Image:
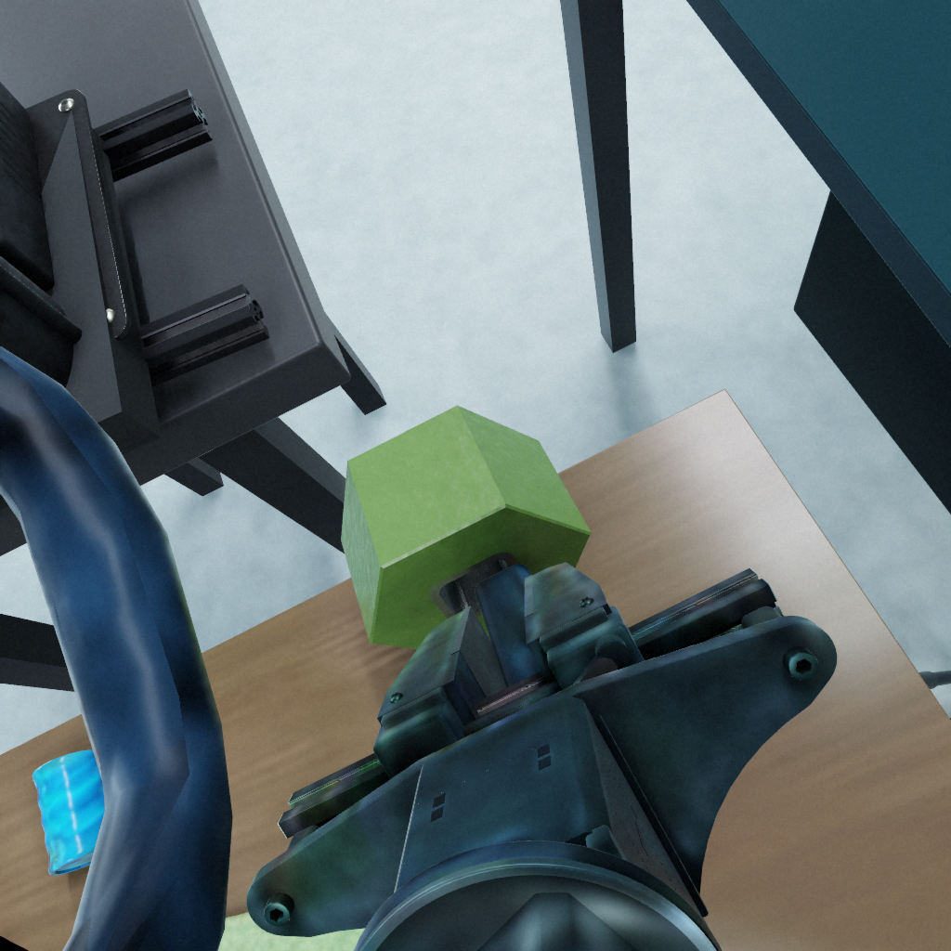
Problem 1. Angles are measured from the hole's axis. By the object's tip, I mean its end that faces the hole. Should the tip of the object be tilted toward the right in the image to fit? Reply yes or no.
no
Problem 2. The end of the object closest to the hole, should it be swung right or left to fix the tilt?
It should be swung left.
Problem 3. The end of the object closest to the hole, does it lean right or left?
It leans right.
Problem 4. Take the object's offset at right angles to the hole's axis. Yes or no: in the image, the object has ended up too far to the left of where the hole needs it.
No
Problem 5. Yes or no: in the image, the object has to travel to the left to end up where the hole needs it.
Yes
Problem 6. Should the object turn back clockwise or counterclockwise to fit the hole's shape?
clockwise
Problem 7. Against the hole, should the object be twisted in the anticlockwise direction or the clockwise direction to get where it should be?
clockwise
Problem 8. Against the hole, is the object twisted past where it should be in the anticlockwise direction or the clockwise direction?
anticlockwise
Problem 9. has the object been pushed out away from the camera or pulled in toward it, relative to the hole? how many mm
pulled in toward the camera, 2.8 mm
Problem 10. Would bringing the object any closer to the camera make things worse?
Yes
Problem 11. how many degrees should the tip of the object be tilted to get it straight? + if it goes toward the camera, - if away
+6°
